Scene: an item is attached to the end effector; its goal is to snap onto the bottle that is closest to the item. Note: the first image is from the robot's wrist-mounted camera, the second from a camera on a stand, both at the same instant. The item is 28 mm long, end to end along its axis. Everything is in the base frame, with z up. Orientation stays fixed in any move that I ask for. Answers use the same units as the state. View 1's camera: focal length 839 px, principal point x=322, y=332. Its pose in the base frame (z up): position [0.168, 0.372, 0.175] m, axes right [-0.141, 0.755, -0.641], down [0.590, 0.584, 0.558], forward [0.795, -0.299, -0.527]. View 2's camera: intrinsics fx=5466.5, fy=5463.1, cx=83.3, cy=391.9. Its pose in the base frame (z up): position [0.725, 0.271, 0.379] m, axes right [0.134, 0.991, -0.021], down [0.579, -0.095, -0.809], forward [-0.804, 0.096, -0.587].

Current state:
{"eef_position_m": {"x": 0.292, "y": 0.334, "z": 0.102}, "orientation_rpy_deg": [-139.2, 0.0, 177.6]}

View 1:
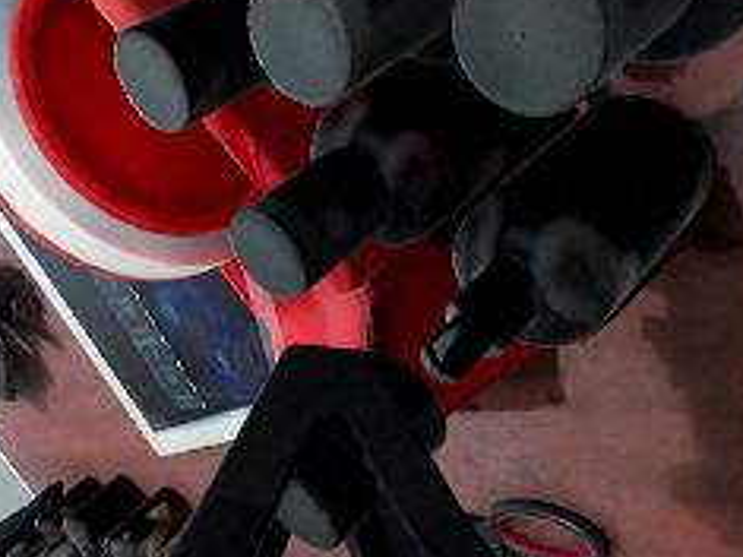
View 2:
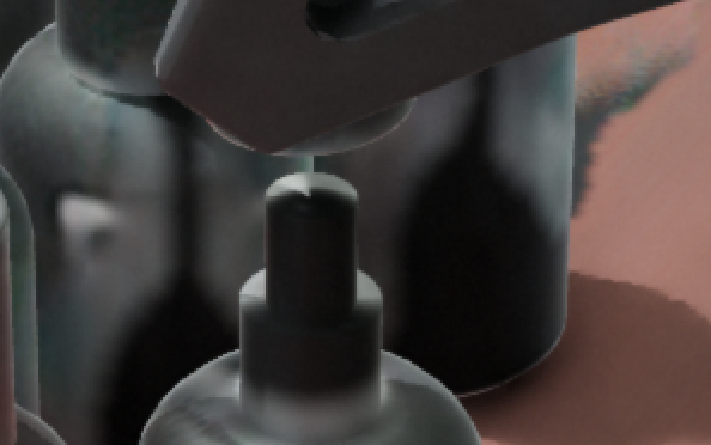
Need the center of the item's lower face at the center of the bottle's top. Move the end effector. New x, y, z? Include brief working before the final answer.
Now at {"x": 0.292, "y": 0.334, "z": 0.102}
Move by {"x": 0.000, "y": 0.000, "z": -0.012}
x: 0.292 + 0.000 = 0.292
y: 0.334 + 0.000 = 0.334
z: 0.102 - 0.012 = 0.090
Answer: {"x": 0.292, "y": 0.334, "z": 0.090}
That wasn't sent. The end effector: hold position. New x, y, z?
{"x": 0.292, "y": 0.334, "z": 0.102}
